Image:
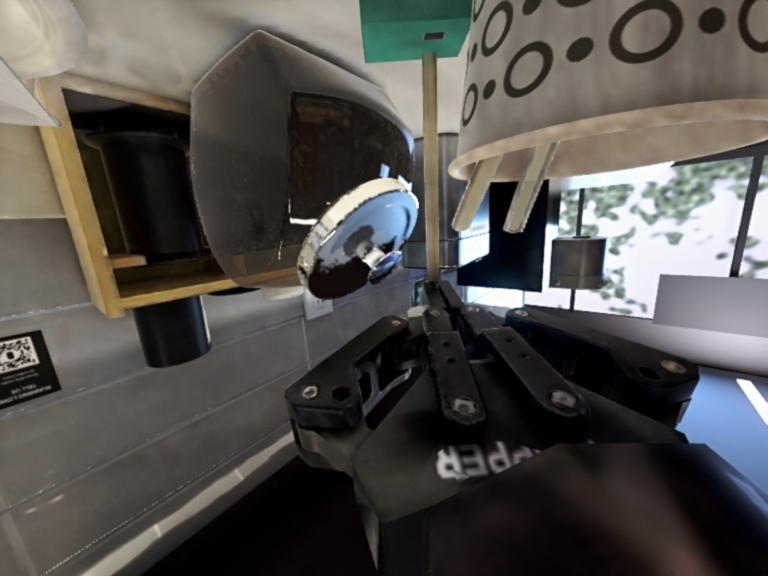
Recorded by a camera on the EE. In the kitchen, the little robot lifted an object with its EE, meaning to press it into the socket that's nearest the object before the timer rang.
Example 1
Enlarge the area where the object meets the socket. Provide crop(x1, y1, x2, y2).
crop(370, 0, 480, 110)
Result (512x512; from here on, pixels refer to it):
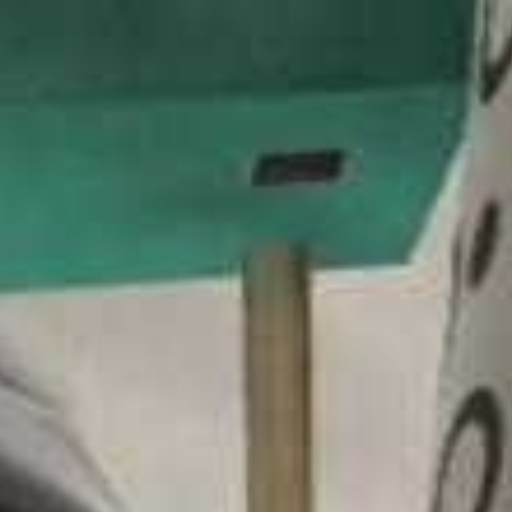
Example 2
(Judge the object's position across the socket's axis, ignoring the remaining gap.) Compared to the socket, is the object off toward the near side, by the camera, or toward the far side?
Toward the far side, 3.1 mm.
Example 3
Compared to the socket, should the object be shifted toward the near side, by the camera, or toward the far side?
Toward the near side, 3.1 mm.
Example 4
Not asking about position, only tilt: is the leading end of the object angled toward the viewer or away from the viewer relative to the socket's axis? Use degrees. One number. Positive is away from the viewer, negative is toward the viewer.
0
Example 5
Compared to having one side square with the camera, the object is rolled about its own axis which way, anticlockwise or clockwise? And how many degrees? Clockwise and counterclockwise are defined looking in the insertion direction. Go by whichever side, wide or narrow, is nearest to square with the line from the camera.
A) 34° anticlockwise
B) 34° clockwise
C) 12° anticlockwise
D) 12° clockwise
D
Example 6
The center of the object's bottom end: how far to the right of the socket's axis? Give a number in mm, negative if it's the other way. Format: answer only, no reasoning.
-2.6
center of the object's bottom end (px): [276, 248]
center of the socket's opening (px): [299, 167]
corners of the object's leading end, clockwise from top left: [245, 242], [312, 239], [306, 255], [240, 257]
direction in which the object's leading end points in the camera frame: [-0.06, -0.97, -0.22]
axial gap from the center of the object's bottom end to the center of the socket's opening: 5.5 mm
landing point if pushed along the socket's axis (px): [275, 190]
